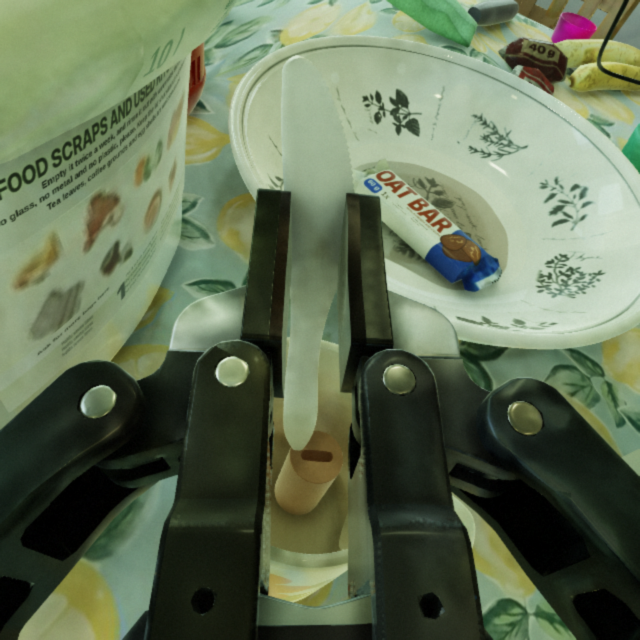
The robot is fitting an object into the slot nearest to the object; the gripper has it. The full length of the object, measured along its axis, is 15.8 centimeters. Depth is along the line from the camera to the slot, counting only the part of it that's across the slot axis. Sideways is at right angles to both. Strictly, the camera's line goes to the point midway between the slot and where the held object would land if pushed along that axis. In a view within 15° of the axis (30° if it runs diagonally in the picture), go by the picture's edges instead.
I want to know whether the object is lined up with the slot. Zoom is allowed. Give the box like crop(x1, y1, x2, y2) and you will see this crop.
crop(250, 370, 360, 480)
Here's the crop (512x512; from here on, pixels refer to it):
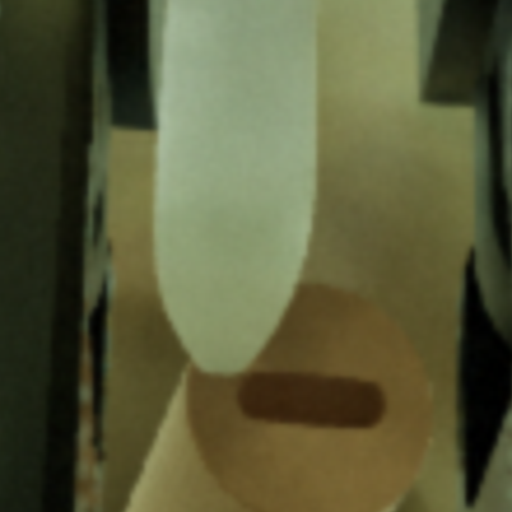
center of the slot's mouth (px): (311, 399)
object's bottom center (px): (222, 367)
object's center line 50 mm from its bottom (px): (240, 90)
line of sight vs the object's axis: 23°
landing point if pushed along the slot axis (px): (213, 385)
